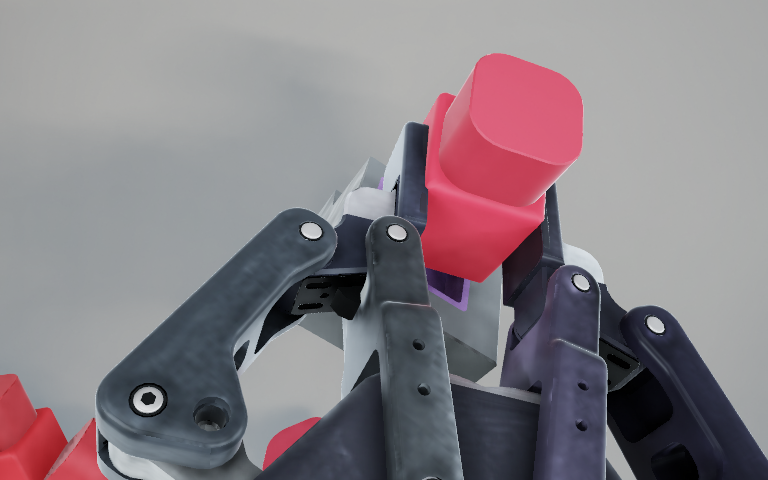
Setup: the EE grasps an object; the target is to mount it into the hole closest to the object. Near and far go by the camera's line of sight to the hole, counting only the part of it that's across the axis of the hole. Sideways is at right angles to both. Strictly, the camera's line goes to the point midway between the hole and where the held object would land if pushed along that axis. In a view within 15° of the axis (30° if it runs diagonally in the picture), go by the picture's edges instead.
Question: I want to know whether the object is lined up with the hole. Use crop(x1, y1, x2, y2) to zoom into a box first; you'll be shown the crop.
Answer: crop(280, 20, 620, 360)
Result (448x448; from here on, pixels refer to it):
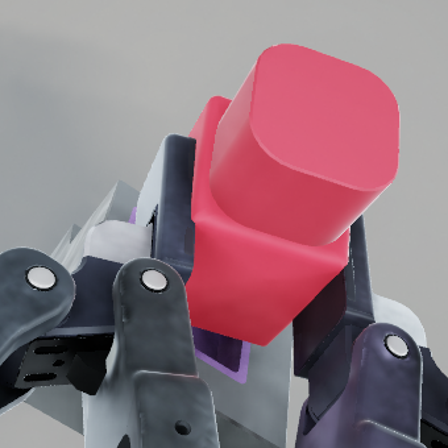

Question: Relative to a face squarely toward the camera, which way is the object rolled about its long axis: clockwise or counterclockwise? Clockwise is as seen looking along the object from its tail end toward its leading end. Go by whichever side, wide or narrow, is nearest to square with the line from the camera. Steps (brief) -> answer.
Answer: Across its leading end, its midline runs from [143, 248] to [273, 287]
Square to the camera, that would run from [154, 226] to [265, 310]
So it's rolled about 25° counterclockwise
=> Counterclockwise

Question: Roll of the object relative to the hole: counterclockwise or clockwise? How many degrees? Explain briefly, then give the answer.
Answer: Across its leading end, its midline runs from [143, 248] to [273, 287]
Matched to the hole, that would run from [146, 238] to [271, 297]
So it's rolled about 10° counterclockwise
=> Counterclockwise, 10 degrees

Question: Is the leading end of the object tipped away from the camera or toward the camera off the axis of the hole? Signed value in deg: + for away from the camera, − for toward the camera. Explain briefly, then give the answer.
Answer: If it were straight, the object would be seen about 58° from end-on
It's seen about 36° from end-on
Its tail end leans 58 - 36 = 22° toward the camera, so its leading end points away from the camera
=> 22

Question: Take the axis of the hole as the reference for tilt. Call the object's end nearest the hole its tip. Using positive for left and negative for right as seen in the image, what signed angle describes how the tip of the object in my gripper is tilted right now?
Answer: -3°

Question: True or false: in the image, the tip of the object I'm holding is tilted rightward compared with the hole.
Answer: True

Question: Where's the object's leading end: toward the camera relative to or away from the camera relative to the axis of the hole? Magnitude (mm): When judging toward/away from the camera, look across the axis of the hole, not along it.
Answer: Away, 0.7 mm

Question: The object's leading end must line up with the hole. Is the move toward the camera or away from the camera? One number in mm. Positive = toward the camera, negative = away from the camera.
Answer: 0.7

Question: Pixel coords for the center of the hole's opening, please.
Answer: [187, 290]

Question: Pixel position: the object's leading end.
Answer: [209, 268]

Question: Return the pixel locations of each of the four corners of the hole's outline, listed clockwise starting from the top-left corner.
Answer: [140, 214], [250, 284], [238, 374], [113, 298]

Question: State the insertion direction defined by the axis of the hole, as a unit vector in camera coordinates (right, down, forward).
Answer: [-0.53, 0.61, 0.60]

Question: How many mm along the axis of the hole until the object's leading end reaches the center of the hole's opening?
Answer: 8.3 mm

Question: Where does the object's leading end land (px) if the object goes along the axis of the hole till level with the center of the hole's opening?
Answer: [189, 290]
